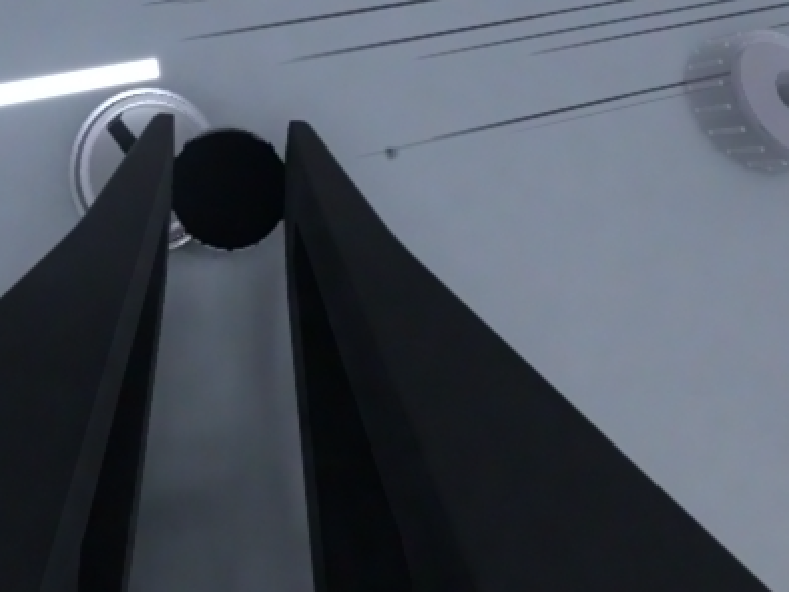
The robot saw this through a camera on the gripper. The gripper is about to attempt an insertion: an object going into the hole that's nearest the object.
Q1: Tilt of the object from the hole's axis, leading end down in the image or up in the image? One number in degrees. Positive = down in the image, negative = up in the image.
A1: -22
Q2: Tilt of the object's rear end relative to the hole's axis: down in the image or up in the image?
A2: down
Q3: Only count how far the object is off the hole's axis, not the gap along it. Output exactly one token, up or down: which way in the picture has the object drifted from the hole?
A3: down
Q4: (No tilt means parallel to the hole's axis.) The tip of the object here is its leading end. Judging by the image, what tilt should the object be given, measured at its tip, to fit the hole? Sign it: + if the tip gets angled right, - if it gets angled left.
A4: -11°
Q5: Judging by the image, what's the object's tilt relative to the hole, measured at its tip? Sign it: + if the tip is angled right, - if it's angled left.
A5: 11°
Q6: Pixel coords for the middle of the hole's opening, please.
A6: [151, 165]
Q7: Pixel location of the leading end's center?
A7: [228, 182]
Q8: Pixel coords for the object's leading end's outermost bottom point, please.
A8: [229, 243]
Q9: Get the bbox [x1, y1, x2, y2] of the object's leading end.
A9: [169, 123, 287, 242]
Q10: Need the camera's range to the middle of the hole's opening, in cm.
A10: 12.5 cm
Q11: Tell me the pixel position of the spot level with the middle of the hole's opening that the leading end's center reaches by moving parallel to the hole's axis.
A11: [213, 183]
